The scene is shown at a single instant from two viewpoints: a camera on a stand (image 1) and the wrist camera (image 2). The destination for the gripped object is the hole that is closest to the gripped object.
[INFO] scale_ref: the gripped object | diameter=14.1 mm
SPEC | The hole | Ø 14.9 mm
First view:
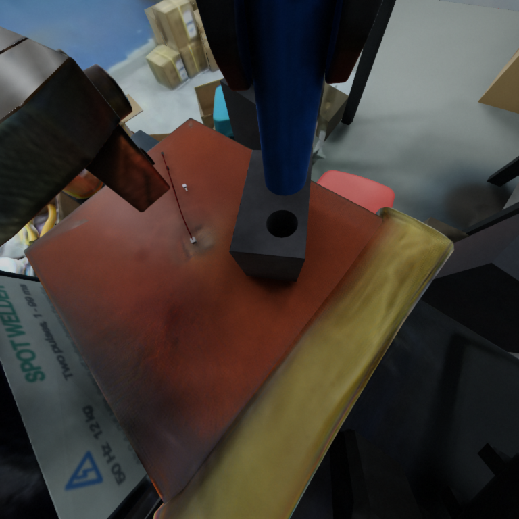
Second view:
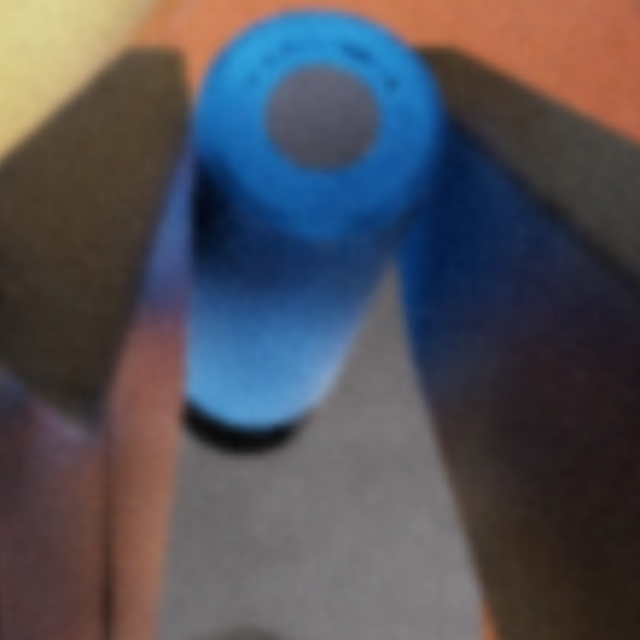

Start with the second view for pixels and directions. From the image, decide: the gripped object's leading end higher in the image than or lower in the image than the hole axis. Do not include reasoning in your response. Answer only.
lower
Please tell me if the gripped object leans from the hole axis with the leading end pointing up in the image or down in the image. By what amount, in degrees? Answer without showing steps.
down, 0.1°
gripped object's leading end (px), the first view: (285, 180)
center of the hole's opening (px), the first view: (281, 223)
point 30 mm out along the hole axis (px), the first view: (282, 171)
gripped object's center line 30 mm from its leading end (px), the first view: (288, 60)
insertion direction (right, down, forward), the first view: [0.11, 0.34, 0.93]
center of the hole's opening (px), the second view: (243, 380)
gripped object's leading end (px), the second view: (253, 347)
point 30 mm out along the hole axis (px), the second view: (268, 292)
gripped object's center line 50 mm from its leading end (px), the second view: (323, 114)
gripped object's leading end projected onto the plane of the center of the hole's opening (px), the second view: (236, 408)
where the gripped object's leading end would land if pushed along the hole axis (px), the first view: (283, 218)
